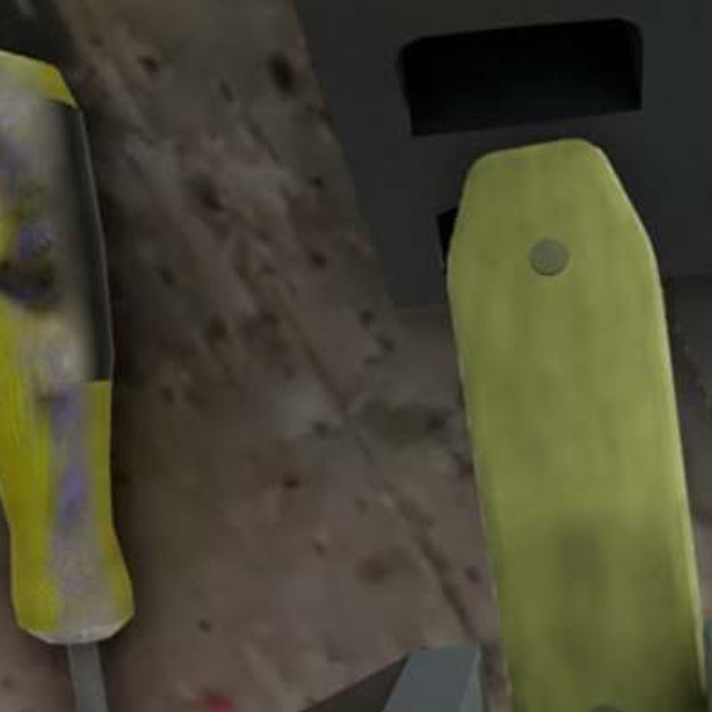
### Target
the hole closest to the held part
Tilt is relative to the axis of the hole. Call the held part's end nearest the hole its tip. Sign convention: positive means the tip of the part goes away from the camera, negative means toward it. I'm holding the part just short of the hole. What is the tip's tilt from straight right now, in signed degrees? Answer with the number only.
-7

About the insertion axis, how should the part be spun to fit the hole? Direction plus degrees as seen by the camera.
CW 8°

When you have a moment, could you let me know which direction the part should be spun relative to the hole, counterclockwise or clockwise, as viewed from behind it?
Clockwise
